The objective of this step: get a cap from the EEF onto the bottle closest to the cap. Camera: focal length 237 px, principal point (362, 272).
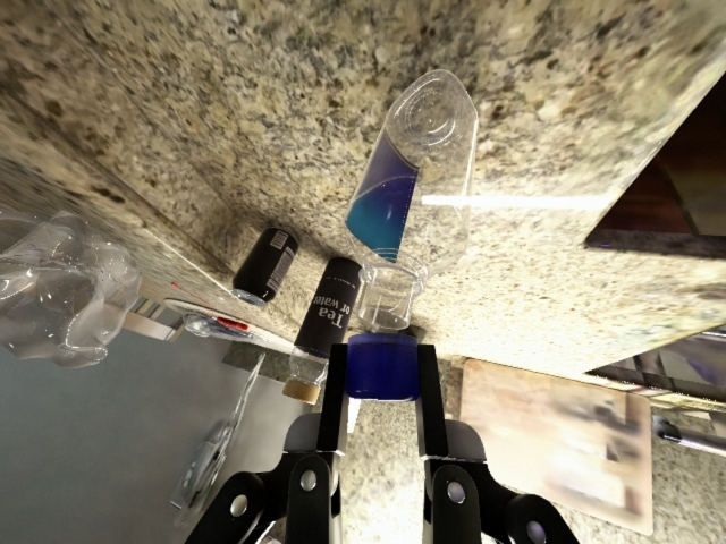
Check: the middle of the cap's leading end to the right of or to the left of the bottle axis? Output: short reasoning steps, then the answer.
Leading end at (382, 340), bottle at (381, 318)
Gap along the axis ≈ 9.5 mm
Pushed straight on, it lands at (387, 320)
Its miss has a component of 5.8 px to the right
Scale that way ≈ 2.18 px/mm
Offset = 5.8 / 2.18 = 2.7 mm
Answer: Right
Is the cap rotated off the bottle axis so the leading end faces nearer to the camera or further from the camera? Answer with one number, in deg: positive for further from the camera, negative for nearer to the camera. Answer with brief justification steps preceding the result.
If it were straight, the cap would be seen about 76° from end-on
It's seen about 79° from end-on
Its rear end leans 79 - 76 = 3° further from the camera, so its leading end points nearer to the camera
Answer: -3
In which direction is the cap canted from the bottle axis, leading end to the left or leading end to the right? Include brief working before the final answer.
Leading end at (382, 340)
20 mm back along its center line: (382, 390)
If it were straight, that would be at (371, 388)
The difference has a component of 11.6 px to the right
At about 2.52 px/mm, that's 11.6 / 2.52 = 4.6 mm
Its rear end leans asin(4.6 / 20) = 13° that way, so its leading end points to the left
Answer: Left
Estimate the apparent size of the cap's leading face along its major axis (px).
70 px
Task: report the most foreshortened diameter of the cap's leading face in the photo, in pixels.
14 px
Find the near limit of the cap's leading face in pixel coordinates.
(385, 332)
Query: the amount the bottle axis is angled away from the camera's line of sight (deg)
71°
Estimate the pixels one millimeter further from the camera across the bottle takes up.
0.7
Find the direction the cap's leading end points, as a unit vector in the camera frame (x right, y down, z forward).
[0.04, -0.89, 0.45]
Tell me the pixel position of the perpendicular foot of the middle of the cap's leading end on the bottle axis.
(376, 338)
